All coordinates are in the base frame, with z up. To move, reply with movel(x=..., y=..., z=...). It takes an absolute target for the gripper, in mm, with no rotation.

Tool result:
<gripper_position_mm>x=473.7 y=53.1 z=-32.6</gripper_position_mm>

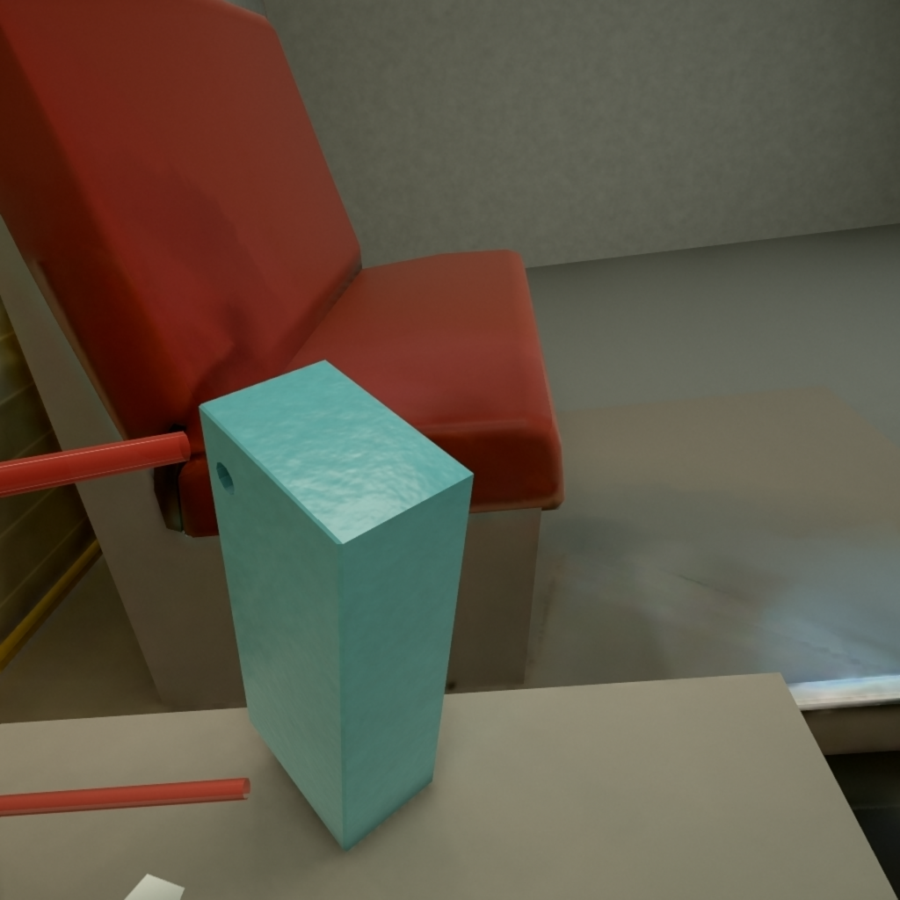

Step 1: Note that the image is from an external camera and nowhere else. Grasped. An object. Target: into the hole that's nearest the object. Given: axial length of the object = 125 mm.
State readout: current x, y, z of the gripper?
x=473.7 y=53.1 z=-32.6
